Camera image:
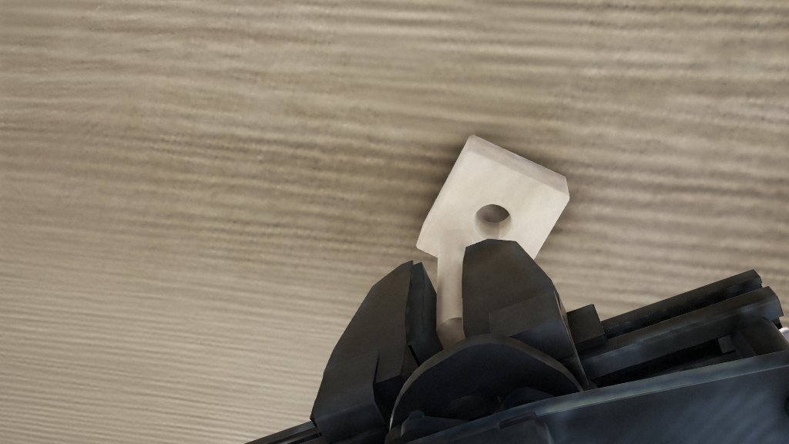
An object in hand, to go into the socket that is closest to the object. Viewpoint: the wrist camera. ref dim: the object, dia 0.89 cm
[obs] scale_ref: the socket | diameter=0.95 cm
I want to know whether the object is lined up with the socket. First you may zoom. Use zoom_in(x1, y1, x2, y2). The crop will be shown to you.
zoom_in(370, 160, 560, 350)
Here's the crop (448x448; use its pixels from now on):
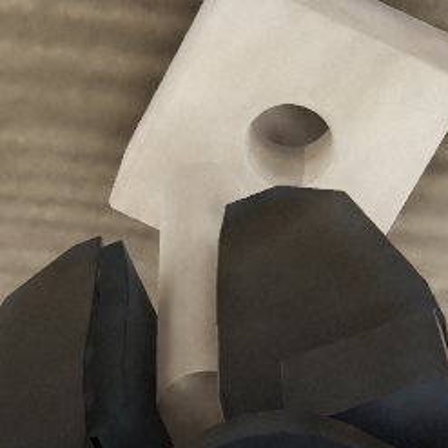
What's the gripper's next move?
Tilt the object's back end 5° left, pivoting on its leading end. Move the object 8.2 mm right and 3.7 mm toward the camera. Then guide it straight in.
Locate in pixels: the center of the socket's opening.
[289, 148]
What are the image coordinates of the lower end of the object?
[203, 198]
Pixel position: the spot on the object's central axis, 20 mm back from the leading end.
[205, 280]
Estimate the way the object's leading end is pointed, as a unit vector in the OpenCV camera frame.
[0.07, -0.36, 0.93]
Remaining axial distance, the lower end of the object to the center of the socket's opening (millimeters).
8.8 mm
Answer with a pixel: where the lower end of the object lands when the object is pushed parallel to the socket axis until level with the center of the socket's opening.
[209, 169]
